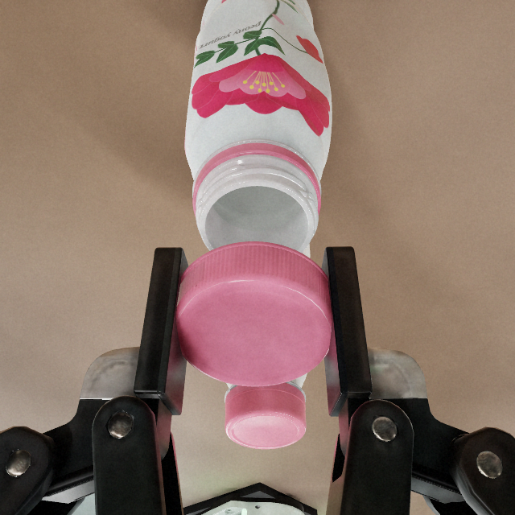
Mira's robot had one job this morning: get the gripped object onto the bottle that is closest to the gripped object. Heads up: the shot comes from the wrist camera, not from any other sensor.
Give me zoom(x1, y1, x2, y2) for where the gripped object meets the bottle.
zoom(110, 120, 400, 410)
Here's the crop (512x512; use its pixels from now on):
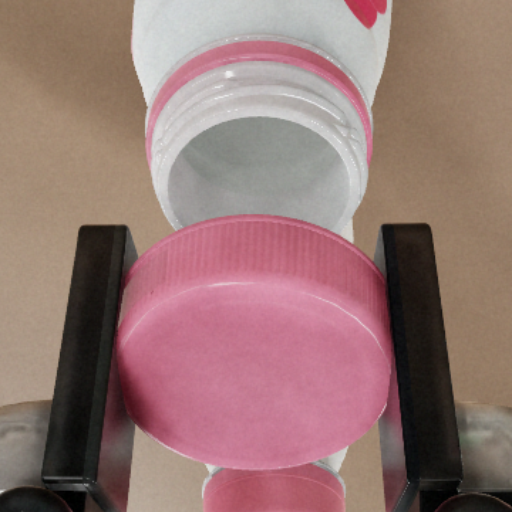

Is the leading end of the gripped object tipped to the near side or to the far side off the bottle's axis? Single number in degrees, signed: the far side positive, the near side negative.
4.6

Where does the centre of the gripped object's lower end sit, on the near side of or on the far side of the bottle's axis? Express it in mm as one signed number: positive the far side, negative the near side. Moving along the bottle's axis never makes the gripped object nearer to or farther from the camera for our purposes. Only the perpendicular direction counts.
3.5
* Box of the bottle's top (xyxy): [155, 105, 361, 266]
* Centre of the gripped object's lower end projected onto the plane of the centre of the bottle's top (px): [256, 209]
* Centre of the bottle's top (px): [259, 193]
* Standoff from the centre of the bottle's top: 26.7 mm
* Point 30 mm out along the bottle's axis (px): [258, 327]
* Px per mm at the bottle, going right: 5.9
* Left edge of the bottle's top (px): [155, 192]
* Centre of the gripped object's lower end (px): [255, 326]
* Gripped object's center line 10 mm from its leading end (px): [254, 376]
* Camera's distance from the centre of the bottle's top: 13.6 cm
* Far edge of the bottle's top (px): [258, 266]
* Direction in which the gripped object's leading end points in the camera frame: [0.01, -0.61, 0.79]
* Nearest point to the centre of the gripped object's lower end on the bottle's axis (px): [258, 309]
